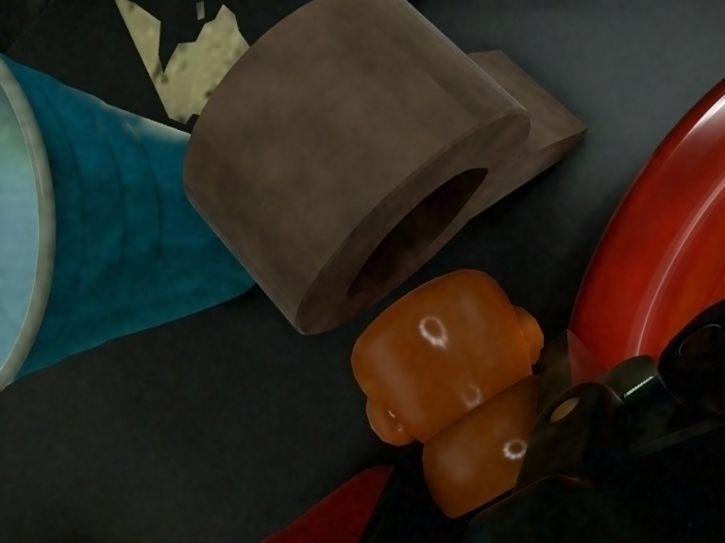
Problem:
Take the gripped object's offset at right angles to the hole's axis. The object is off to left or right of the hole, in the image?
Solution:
Left
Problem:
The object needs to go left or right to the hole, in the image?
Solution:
Right
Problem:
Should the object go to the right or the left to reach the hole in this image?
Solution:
The right
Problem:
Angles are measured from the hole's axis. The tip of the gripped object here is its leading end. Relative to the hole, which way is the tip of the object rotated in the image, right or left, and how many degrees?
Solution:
Right, 7.8 degrees
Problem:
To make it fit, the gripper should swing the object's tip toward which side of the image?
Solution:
Left
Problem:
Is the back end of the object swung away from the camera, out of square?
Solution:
No
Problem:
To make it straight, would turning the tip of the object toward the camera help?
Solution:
Yes
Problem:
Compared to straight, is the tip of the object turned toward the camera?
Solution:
No
